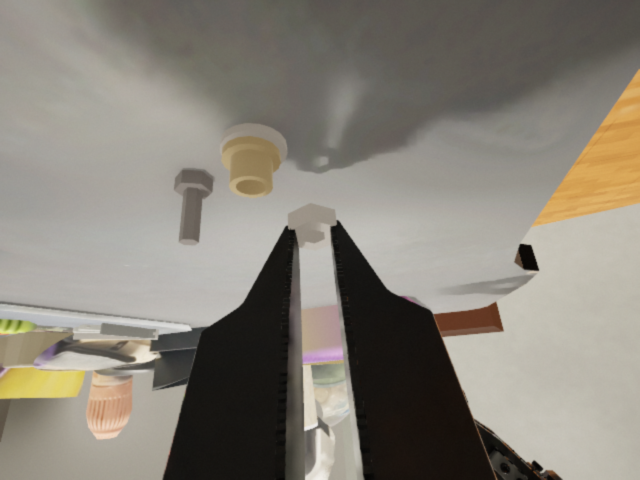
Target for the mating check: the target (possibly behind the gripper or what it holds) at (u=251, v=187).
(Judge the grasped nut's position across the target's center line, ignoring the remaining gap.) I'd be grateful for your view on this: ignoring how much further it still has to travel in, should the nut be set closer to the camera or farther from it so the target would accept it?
closer
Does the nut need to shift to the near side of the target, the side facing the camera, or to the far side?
near
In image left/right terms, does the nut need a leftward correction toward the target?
Yes
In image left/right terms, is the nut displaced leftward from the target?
No
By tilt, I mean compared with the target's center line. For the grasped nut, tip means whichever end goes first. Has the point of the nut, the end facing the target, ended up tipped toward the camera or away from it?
Away from it
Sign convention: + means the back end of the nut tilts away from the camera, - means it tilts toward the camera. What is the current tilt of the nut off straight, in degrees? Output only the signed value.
-12
